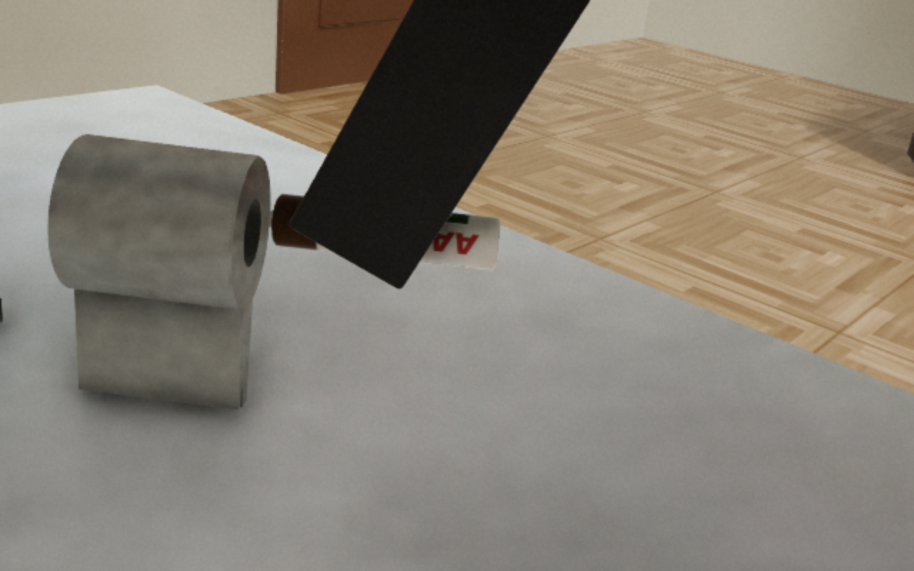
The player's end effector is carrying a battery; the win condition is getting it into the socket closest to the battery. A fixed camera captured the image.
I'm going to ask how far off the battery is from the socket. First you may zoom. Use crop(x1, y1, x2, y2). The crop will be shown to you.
crop(210, 100, 380, 270)
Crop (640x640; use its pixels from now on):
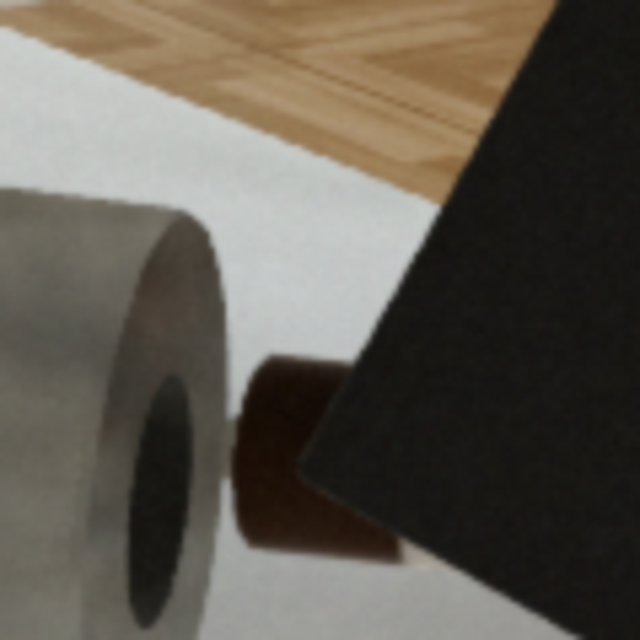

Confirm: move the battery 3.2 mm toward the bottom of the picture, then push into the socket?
Yes. It's already straight, so go ahead.
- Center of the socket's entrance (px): (160, 502)
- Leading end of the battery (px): (228, 447)
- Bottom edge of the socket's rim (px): (145, 630)
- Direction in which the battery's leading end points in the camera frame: [-0.99, -0.11, 0.03]
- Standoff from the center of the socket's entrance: 3.1 mm
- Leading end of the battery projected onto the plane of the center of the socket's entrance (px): (169, 440)
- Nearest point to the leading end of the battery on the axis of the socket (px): (219, 509)
